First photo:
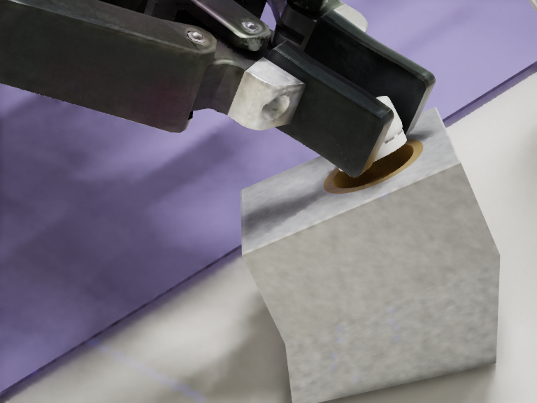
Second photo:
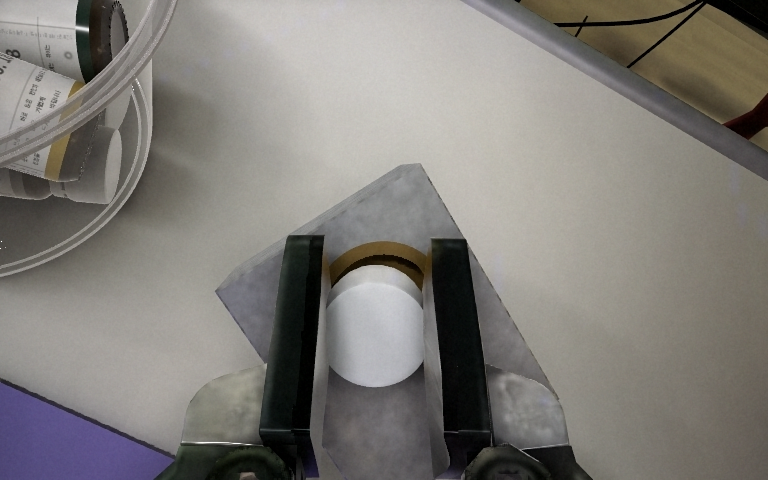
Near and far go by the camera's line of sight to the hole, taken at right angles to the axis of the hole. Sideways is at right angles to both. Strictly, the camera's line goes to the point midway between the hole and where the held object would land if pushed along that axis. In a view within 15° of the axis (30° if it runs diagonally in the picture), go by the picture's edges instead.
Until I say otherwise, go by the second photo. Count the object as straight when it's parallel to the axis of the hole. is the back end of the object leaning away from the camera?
yes

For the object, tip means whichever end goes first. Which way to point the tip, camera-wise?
Away from the camera.

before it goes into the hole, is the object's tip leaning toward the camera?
yes

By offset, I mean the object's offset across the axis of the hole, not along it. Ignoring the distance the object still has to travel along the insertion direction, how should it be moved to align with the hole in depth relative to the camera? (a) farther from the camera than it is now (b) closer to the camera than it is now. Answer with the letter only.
a

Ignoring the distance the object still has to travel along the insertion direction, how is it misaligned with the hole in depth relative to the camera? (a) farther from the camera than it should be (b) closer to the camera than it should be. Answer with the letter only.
b

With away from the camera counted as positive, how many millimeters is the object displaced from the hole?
-1.1 mm

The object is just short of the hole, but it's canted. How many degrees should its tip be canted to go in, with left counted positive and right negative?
+8.8°

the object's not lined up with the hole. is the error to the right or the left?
to the left

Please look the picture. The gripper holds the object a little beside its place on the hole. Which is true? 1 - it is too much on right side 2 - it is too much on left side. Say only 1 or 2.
2

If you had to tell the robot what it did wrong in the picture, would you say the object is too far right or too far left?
I'd say it's too far left.
